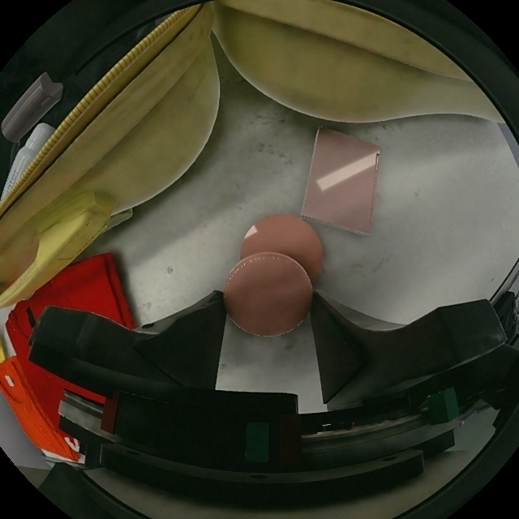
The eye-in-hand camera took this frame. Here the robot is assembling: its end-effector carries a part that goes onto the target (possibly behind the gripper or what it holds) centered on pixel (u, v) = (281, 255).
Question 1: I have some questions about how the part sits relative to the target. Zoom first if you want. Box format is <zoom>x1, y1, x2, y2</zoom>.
<zoom>130, 160, 390, 420</zoom>
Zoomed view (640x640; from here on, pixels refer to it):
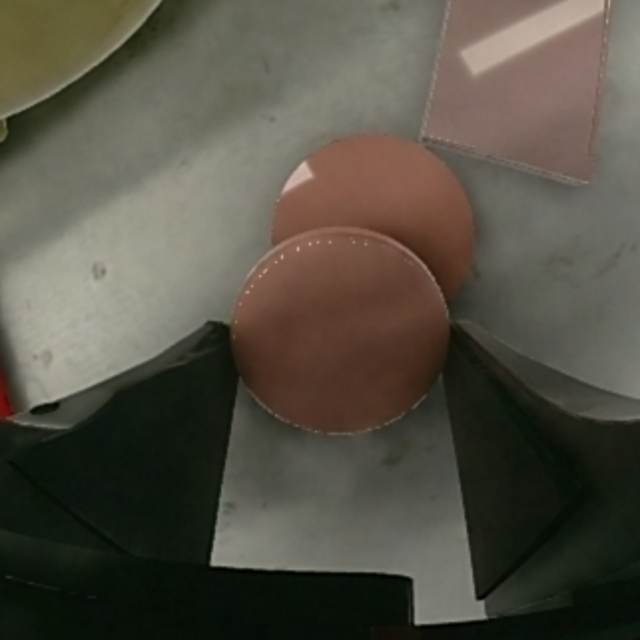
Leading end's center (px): [339, 330]
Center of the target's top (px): [373, 235]
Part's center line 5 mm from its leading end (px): [339, 338]
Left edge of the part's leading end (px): [234, 330]
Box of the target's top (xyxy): [269, 132, 474, 338]
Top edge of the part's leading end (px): [340, 226]
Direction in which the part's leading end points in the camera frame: [0.02, -0.25, 0.97]
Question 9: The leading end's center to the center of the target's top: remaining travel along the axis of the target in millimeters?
Unclear from nearly end-on: about 3 to 19 mm. A look from the side would settle it.
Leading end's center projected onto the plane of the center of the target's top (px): [339, 326]
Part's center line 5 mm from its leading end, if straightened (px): [339, 334]
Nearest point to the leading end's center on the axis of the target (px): [375, 235]
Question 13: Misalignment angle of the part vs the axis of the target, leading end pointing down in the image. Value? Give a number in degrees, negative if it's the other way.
-13
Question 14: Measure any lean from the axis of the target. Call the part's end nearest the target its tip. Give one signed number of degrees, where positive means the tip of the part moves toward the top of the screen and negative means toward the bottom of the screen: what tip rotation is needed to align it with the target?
-13
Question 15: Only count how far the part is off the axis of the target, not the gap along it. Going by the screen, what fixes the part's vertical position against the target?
Bring it higher
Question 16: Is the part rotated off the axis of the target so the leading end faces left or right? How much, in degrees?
Left, 1°
